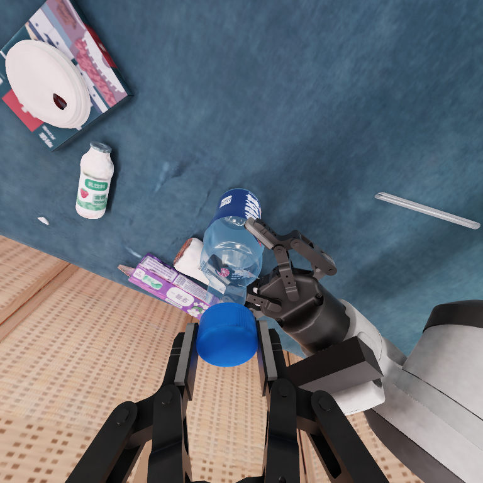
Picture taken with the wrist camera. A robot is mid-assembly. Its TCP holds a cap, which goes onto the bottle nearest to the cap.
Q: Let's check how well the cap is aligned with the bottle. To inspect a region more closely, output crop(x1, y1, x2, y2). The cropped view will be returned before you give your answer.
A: crop(180, 260, 300, 380)
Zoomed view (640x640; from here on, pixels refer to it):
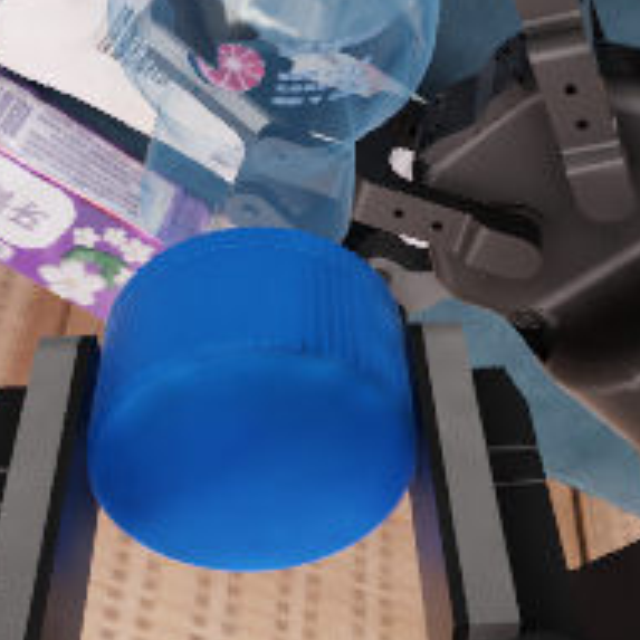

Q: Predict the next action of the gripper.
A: Swing the cap's tail end 4° left and 9° to the far side, pivoting on its leading end. Shift the cap 0.39 cm left and 0.33 cm to the far side. Then push it straight on.
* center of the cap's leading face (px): (254, 339)
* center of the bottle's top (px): (244, 210)
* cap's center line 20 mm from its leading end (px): (253, 471)
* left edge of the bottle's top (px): (137, 198)
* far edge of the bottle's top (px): (236, 278)
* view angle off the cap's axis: 47°
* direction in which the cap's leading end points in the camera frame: [-0.05, -0.43, 0.90]
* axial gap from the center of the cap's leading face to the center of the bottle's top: 2.44 cm
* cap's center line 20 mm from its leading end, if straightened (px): (238, 486)
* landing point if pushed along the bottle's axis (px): (271, 199)
